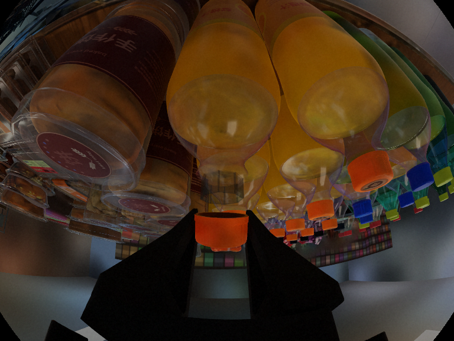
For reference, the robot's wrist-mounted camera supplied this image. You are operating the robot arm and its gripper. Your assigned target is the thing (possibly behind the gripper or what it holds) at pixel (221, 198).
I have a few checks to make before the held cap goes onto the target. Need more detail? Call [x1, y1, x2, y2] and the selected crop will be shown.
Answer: [170, 160, 270, 260]
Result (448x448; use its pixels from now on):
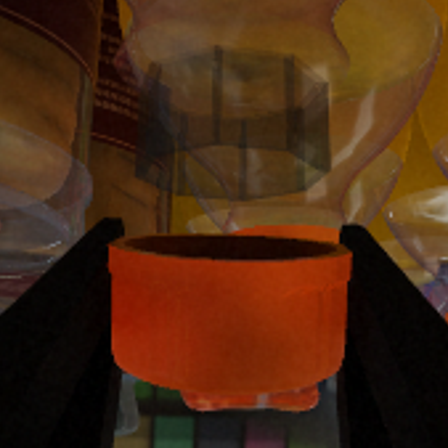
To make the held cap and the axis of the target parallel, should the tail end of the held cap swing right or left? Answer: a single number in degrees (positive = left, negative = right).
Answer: -1
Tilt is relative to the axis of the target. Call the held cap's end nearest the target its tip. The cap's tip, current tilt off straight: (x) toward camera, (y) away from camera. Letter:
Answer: x
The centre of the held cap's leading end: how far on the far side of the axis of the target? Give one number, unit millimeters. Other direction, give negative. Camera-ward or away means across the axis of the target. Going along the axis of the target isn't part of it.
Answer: 0.3
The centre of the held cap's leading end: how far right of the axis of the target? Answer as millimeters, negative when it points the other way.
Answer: 0.0
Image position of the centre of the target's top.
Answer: [231, 174]
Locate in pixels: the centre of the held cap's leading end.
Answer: [230, 245]
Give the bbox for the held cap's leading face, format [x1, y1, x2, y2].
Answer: [108, 233, 353, 261]
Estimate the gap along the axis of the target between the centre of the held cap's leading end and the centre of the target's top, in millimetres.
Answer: 9.6 mm
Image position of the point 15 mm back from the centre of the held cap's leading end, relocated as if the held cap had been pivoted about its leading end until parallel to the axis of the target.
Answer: [229, 361]
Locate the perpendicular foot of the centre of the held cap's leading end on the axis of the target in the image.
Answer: [230, 245]
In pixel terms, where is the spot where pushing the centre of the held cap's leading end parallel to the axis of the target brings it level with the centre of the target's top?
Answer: [231, 175]
